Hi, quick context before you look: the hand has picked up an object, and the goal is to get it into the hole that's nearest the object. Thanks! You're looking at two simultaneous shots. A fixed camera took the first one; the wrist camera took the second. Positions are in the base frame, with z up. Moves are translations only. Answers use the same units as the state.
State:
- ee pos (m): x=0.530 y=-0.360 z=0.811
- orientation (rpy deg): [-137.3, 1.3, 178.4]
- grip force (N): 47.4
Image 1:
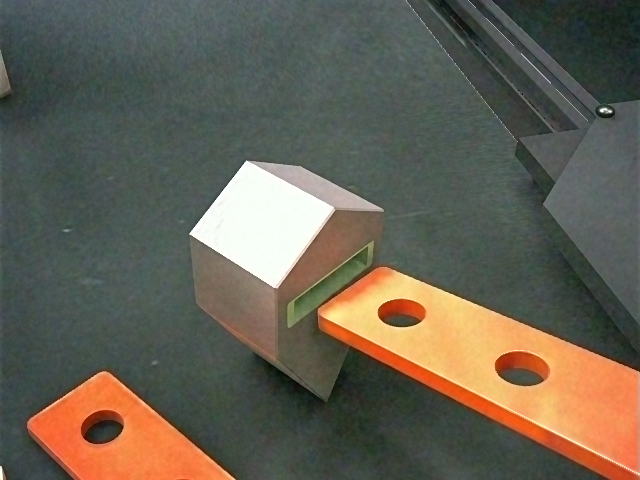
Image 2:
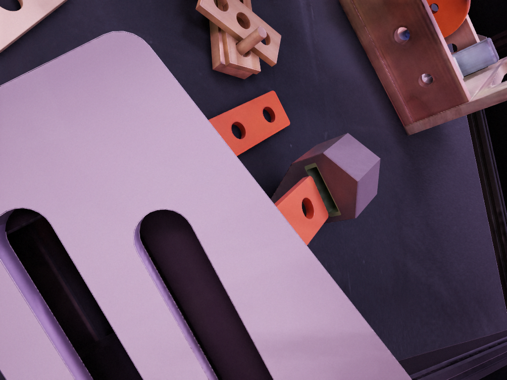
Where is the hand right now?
x=0.530 y=-0.360 z=0.811

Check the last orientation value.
[-137.3, 1.3, 178.4]
